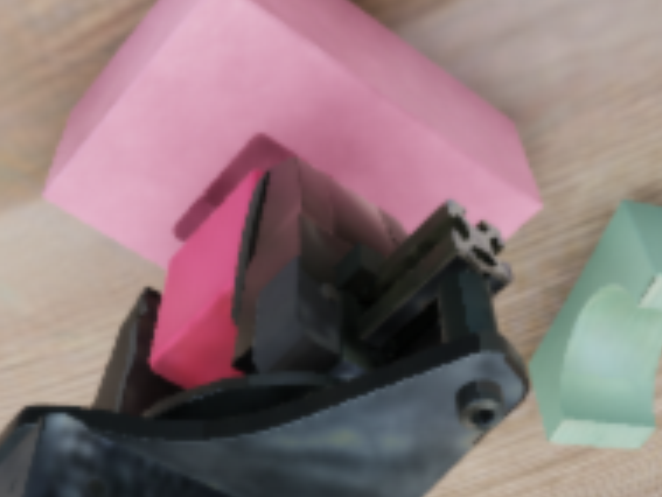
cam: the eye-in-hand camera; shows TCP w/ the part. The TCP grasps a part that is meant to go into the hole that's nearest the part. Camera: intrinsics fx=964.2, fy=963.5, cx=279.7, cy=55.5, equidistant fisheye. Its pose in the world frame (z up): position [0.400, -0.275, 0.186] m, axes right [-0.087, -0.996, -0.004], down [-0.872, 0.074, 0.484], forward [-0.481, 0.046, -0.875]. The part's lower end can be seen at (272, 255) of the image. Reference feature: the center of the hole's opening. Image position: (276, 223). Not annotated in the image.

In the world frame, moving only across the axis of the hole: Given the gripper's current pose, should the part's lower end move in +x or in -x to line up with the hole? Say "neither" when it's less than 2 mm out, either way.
-x
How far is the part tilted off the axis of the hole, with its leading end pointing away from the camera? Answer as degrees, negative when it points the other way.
1.0
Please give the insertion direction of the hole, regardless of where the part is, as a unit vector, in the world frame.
[0.00, 0.00, -1.00]
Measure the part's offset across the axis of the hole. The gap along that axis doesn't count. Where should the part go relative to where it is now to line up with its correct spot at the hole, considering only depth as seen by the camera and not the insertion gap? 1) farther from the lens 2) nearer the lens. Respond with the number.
1
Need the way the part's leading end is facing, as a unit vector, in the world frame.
[-0.02, -0.02, -1.00]
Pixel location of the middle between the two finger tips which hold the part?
(258, 265)
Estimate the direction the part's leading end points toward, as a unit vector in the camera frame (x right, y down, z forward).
[0.02, -0.47, 0.88]
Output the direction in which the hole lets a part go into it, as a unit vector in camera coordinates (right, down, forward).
[0.00, -0.48, 0.88]
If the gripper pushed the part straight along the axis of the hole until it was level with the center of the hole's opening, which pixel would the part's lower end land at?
(273, 211)
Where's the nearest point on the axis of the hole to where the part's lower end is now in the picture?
(275, 267)
